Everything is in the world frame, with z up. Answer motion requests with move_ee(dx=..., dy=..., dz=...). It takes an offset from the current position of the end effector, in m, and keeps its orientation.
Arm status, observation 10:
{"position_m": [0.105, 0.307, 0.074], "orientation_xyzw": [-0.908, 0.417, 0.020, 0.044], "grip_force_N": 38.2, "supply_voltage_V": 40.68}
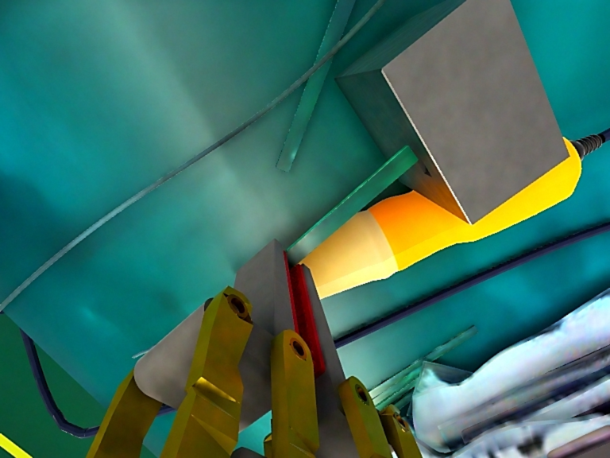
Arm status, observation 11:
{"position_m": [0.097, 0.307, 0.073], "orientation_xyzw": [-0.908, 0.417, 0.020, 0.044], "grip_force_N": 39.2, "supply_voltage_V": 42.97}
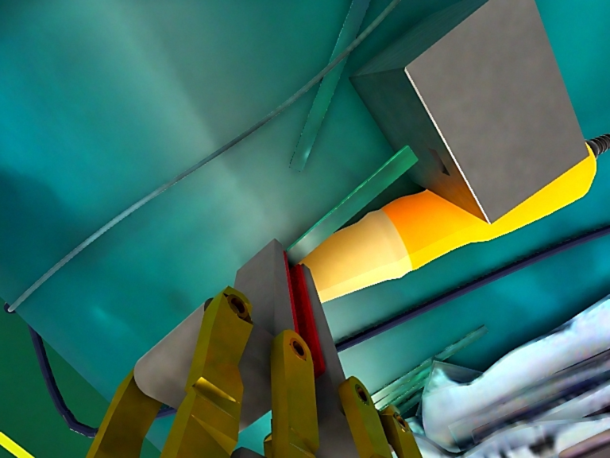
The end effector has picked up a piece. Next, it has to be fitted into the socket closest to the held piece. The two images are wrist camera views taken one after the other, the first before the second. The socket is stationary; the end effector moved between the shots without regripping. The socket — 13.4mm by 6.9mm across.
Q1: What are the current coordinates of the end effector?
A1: [0.097, 0.307, 0.073]
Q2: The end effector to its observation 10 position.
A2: move_ee(dx=0.008, dy=0.000, dz=0.001)
